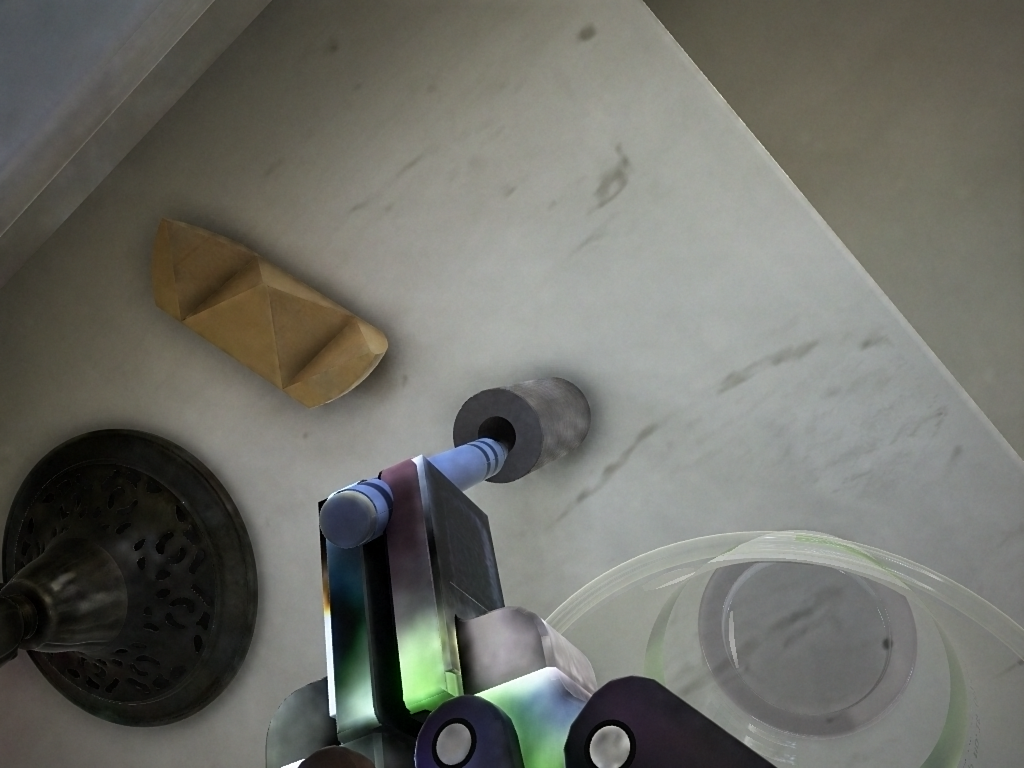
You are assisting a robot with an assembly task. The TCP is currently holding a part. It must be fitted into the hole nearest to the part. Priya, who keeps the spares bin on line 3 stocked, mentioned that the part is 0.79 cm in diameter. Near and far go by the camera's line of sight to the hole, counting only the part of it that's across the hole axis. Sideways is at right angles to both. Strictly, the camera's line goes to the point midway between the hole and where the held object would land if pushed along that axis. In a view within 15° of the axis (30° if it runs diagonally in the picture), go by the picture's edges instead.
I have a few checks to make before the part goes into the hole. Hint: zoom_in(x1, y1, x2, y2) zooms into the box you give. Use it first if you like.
zoom_in(380, 370, 540, 530)
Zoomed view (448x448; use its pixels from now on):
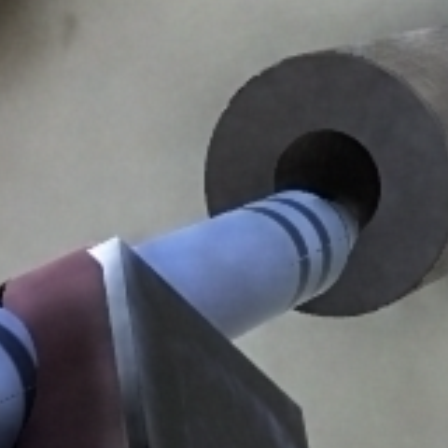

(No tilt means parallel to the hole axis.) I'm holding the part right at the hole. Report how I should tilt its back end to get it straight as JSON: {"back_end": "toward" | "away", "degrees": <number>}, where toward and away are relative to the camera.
{"back_end": "away", "degrees": 4.1}

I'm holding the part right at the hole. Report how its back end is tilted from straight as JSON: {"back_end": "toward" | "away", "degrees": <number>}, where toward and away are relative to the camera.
{"back_end": "toward", "degrees": 4.1}

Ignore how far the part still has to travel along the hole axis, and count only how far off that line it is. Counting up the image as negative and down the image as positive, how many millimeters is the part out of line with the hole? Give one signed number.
+3.3 mm

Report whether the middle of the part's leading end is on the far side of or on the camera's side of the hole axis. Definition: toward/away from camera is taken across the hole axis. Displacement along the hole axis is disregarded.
Camera's side

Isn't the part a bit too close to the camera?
Yes
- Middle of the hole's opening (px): (326, 185)
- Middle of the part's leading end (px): (337, 226)
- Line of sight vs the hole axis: 19.9°
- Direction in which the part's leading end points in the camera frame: [0.24, -0.04, 0.97]
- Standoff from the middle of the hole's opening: 7.1 mm
